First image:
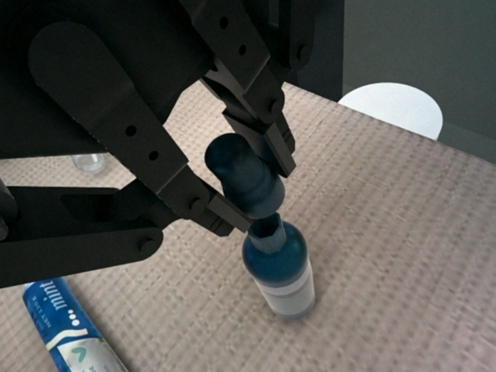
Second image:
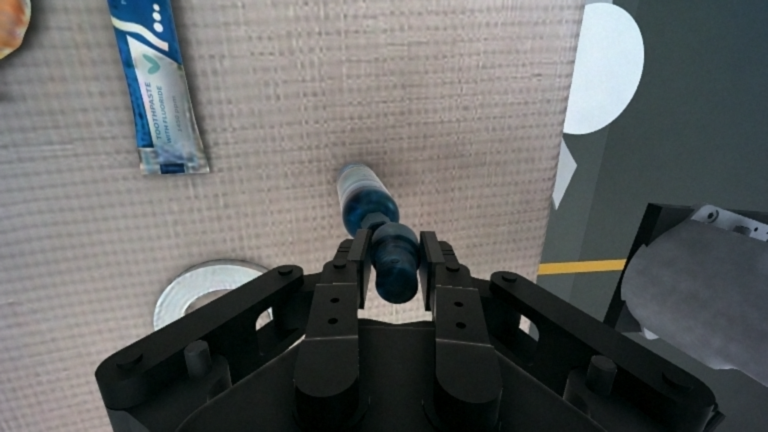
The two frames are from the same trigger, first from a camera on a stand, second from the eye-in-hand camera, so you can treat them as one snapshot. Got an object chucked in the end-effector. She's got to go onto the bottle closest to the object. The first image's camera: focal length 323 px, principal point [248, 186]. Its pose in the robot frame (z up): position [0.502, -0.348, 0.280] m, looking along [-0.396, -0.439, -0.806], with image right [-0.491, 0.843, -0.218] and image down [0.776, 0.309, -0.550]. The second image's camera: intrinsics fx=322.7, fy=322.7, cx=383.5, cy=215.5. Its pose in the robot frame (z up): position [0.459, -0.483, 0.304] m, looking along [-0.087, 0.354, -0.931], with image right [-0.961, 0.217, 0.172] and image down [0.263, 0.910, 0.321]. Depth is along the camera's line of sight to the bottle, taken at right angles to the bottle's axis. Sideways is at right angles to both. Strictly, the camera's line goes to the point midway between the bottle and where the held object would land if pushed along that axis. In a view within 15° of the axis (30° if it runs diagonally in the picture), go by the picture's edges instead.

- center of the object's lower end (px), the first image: [260, 195]
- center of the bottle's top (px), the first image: [263, 223]
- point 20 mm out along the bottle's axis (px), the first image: [256, 204]
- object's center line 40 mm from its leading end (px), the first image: [224, 155]
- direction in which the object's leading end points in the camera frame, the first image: [0.36, 0.39, 0.84]
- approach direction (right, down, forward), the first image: [0.22, 0.55, 0.81]
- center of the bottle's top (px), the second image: [379, 236]
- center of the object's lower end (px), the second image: [395, 243]
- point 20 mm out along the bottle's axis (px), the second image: [385, 251]
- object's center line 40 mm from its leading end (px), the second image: [394, 283]
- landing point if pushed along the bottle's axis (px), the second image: [388, 231]
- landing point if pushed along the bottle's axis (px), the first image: [266, 213]
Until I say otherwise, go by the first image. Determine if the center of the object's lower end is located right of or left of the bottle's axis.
right
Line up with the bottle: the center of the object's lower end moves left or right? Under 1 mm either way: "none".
left
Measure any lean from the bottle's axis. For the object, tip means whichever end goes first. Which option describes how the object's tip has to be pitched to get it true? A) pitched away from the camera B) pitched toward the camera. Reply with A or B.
B
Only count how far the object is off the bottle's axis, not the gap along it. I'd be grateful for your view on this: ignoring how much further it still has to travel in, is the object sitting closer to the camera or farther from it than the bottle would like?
farther
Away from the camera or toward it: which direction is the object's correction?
Toward the camera.
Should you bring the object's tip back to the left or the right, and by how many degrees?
The left, 10.8°
